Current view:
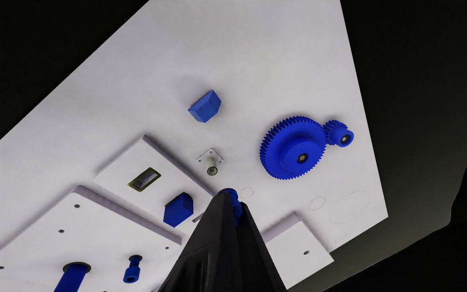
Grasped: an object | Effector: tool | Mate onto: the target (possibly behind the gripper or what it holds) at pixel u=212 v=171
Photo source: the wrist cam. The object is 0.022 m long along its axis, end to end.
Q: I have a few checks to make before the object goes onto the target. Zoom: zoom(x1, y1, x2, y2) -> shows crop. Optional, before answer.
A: zoom(180, 160, 280, 260)
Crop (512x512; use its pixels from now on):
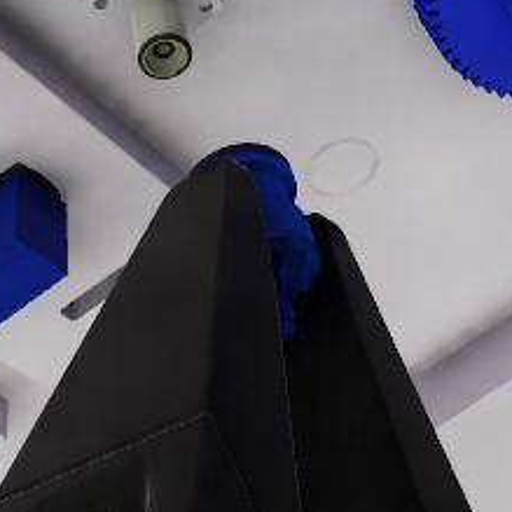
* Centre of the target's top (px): (165, 58)
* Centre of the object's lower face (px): (237, 183)
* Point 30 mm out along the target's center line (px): (195, 203)
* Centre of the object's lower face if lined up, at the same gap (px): (189, 178)
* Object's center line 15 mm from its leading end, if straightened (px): (262, 277)
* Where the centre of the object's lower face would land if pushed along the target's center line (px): (205, 64)
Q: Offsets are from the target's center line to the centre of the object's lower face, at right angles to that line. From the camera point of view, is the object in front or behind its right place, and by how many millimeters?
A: Behind, 3 mm
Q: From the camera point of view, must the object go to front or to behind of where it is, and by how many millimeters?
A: To front, 3 mm
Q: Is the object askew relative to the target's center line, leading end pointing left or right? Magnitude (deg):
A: 1.5° left
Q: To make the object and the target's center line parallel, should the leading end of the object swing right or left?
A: Right
